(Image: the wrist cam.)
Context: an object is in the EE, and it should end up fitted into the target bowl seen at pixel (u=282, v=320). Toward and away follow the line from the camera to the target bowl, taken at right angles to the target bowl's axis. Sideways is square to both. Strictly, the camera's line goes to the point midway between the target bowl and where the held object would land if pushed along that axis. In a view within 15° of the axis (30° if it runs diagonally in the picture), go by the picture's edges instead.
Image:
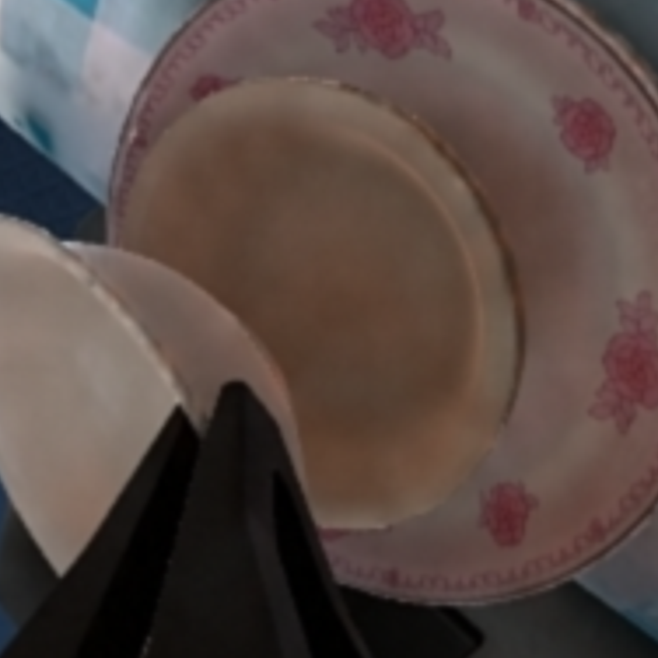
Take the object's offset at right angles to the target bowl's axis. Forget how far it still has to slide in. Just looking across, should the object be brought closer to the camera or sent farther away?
closer
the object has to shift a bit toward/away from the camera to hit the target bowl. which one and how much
toward, 15.6 mm
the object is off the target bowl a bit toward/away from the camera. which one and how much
away, 15.6 mm
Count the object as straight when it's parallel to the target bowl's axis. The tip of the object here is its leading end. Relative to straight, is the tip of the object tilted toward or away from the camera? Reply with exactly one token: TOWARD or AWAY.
TOWARD
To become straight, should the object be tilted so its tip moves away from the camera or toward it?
It should be tilted so its tip moves away from the camera.
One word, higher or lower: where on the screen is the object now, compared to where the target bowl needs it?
lower
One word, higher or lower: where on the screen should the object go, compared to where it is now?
higher
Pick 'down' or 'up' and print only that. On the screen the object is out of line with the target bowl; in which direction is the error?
down
